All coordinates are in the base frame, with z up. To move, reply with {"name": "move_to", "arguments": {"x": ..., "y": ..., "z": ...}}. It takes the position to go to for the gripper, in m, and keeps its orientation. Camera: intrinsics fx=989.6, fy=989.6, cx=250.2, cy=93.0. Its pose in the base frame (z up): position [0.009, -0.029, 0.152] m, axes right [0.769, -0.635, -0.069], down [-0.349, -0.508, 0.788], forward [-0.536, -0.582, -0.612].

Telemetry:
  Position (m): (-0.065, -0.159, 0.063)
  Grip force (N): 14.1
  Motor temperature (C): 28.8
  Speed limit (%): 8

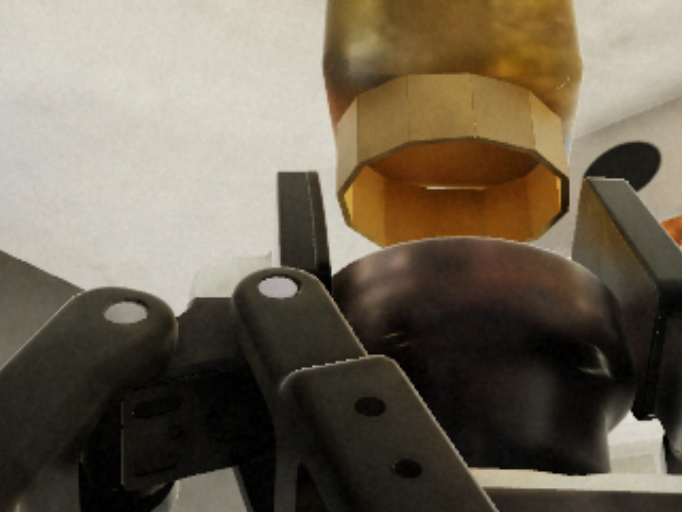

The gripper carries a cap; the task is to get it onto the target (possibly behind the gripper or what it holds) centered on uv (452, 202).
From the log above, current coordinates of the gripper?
(-0.065, -0.159, 0.063)
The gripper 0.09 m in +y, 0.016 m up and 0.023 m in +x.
{"name": "move_to", "arguments": {"x": -0.042, "y": -0.069, "z": 0.079}}
